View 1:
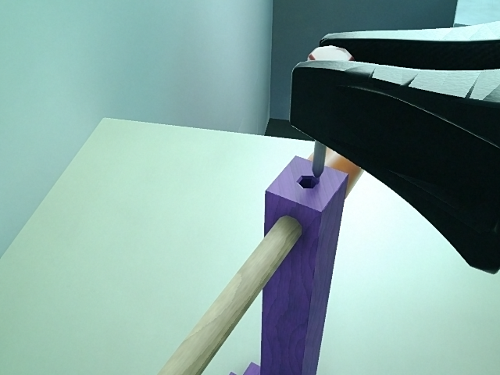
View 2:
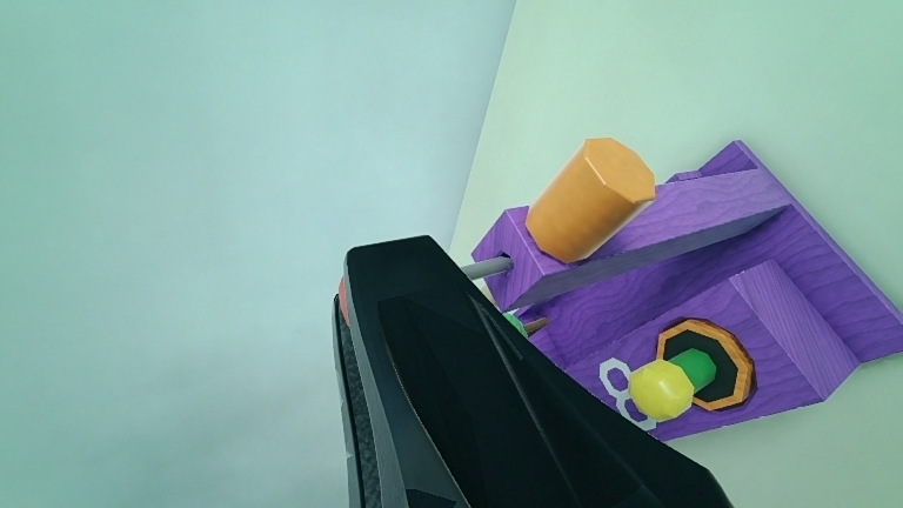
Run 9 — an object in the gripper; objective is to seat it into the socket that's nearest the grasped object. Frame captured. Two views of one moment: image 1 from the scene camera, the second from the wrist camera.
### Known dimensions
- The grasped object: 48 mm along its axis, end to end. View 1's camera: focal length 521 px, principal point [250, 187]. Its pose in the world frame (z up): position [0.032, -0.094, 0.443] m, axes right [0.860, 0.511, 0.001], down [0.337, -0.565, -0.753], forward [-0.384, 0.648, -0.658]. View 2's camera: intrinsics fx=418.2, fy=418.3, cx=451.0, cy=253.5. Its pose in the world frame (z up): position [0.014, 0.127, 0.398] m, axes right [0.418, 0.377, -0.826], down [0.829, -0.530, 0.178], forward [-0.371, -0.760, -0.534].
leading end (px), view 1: [317, 176]
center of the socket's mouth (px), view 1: [307, 182]
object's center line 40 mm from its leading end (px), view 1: [328, 78]
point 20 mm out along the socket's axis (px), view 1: [312, 136]
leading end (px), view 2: [511, 261]
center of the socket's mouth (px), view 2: [503, 263]
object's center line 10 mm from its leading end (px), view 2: [483, 269]
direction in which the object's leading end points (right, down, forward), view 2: [0.83, -0.19, 0.53]
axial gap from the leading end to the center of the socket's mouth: 0.5 mm
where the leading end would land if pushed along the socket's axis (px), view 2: [512, 261]
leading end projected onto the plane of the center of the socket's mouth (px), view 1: [316, 177]

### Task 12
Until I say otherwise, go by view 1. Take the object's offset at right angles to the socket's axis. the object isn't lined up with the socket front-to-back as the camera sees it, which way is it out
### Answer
back, away from the camera

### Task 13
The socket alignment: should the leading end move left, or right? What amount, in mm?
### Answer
left, 3.1 mm
